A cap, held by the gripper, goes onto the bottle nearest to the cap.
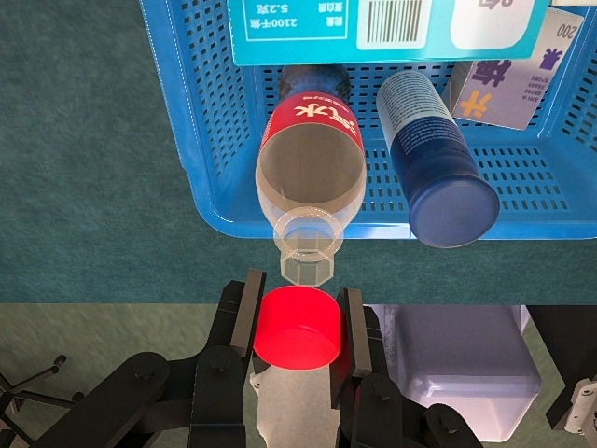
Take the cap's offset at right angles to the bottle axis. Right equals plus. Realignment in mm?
2.4 mm
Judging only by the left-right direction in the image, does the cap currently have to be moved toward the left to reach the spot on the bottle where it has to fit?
No
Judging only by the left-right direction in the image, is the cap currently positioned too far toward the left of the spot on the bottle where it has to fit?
Yes
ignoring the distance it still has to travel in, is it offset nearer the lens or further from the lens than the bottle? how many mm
nearer the lens, 6.8 mm
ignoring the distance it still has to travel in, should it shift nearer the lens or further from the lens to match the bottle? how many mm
further from the lens, 6.8 mm
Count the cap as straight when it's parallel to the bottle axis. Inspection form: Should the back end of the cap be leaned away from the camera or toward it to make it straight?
The back end should be leaned 4° toward the camera.
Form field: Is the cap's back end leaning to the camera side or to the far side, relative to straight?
The back end leans 4° to the far side.
